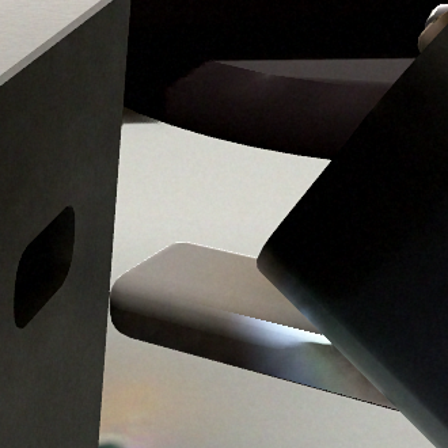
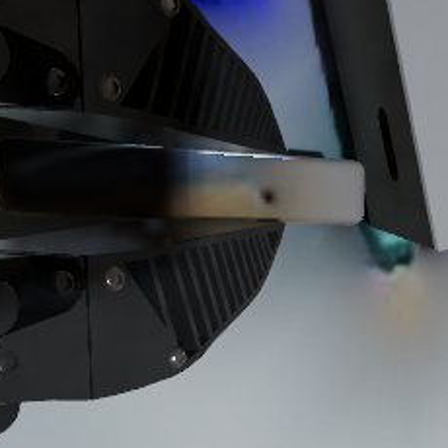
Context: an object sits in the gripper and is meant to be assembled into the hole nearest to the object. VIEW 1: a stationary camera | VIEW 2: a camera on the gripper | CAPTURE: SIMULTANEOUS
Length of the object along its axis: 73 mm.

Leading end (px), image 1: [136, 283]
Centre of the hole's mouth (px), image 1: [45, 266]
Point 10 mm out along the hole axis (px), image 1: [134, 285]
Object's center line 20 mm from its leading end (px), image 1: [301, 323]
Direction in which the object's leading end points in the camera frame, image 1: [-0.75, -0.21, 0.63]
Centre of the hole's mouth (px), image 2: [388, 145]
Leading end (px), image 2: [363, 193]
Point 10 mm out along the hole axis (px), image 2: [345, 151]
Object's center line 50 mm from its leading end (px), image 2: [126, 181]
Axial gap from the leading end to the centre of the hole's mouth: 7 mm
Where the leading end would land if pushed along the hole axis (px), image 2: [392, 187]
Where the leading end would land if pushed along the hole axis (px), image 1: [77, 270]

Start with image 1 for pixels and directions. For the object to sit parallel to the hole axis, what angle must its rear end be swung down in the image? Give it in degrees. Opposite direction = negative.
-2

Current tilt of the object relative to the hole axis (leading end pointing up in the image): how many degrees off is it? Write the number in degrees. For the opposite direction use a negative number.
+2

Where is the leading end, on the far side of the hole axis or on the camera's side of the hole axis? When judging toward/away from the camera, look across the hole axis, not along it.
Far side

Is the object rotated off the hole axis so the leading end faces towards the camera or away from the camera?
Away
